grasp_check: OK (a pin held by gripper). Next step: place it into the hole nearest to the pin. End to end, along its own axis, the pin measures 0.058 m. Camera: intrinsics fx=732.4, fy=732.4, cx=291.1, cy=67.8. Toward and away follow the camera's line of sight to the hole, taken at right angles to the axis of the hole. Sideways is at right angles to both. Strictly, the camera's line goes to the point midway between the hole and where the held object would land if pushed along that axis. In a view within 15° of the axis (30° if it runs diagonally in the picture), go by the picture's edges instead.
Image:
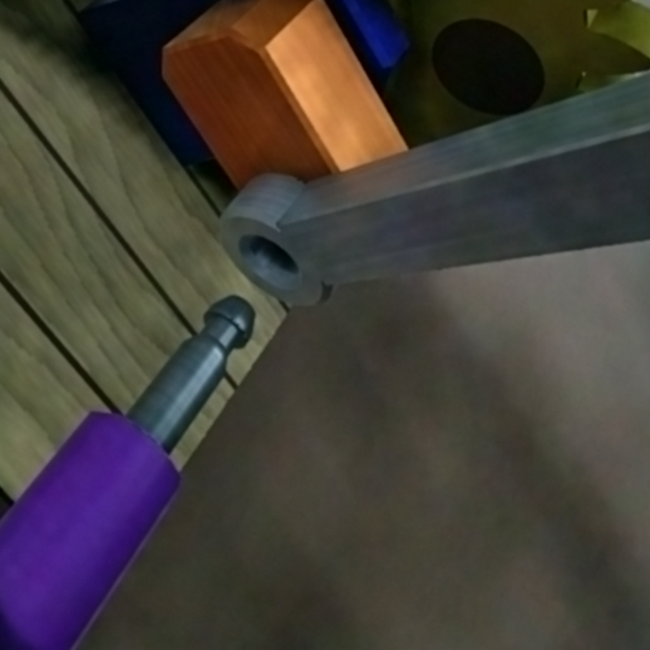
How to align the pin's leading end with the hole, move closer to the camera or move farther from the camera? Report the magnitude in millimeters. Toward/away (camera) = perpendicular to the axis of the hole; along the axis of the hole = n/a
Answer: 9.9 mm closer

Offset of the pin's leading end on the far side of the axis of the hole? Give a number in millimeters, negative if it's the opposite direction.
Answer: 9.9

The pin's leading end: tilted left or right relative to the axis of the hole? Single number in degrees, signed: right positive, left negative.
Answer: 0

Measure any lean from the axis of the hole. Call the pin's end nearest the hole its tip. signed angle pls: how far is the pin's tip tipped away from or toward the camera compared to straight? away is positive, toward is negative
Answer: +7°

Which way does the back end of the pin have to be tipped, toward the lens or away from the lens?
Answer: Away from the lens
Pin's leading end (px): [241, 307]
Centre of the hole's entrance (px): [270, 261]
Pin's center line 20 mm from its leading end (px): [133, 453]
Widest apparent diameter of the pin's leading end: 45 px
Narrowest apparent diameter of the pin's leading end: 23 px
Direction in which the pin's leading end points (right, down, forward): [0.49, -0.49, 0.73]
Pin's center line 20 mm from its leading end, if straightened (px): [128, 458]
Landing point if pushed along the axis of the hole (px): [250, 295]
